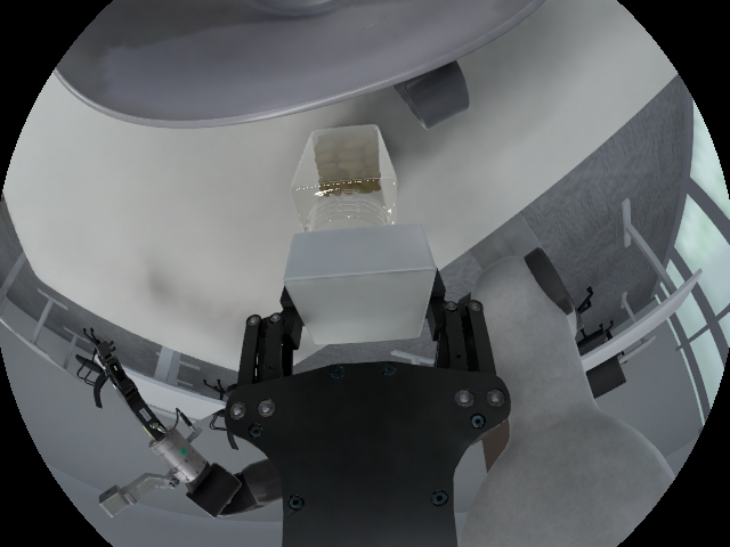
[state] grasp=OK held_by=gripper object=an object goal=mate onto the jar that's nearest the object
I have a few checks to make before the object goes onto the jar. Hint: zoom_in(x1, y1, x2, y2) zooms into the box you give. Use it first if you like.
zoom_in(230, 120, 440, 330)
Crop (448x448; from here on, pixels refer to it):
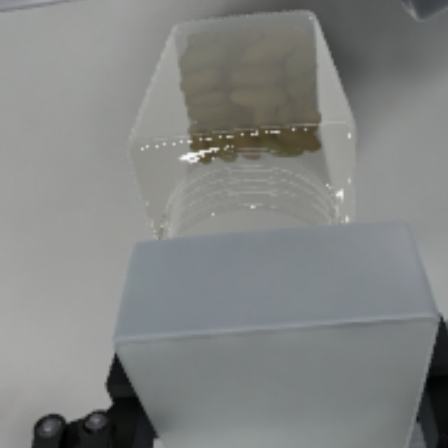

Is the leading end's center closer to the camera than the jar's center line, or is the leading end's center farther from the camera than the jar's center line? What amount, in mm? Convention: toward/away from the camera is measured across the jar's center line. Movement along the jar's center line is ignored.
farther, 4.9 mm

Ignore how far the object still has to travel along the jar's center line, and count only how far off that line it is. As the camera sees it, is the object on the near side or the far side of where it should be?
the far side

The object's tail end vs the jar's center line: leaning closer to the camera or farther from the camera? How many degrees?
0°

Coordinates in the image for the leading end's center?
[279, 322]

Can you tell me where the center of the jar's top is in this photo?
[251, 281]

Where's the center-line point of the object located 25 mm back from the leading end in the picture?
[284, 413]

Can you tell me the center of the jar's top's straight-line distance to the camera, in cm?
13.1 cm

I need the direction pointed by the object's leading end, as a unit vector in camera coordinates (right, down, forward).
[-0.05, -0.76, 0.65]

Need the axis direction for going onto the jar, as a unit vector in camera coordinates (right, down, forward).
[-0.06, -0.76, 0.65]

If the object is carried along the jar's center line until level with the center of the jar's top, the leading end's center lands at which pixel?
[278, 294]

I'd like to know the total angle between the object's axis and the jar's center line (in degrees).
0°
